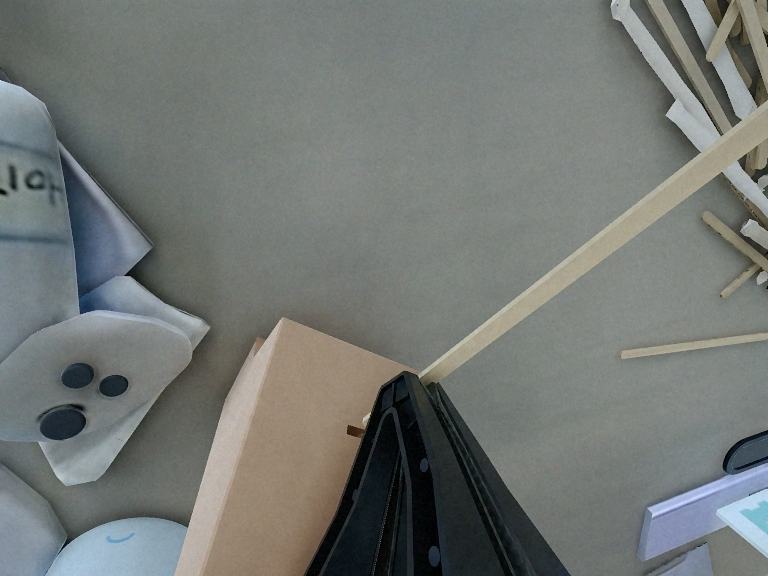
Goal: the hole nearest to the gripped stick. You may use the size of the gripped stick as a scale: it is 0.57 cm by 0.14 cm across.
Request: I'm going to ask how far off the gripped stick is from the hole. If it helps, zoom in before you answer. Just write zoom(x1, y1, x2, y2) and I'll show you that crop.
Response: zoom(290, 380, 390, 480)
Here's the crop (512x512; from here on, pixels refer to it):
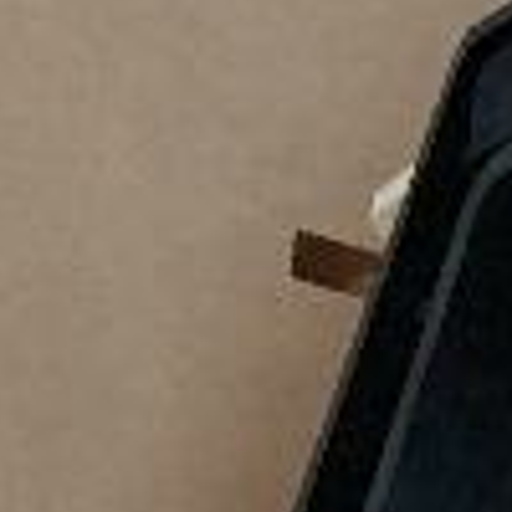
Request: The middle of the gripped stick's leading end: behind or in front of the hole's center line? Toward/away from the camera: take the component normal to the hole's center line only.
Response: in front
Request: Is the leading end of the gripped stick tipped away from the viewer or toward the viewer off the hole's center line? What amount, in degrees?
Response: toward, 10 deg
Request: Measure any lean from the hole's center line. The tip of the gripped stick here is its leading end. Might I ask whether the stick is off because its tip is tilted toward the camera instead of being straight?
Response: Yes
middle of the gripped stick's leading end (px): [391, 233]
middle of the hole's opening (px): [341, 267]
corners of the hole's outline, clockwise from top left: [295, 228], [391, 257], [386, 306], [289, 277]
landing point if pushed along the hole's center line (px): [308, 285]
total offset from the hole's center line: 0.0030 m
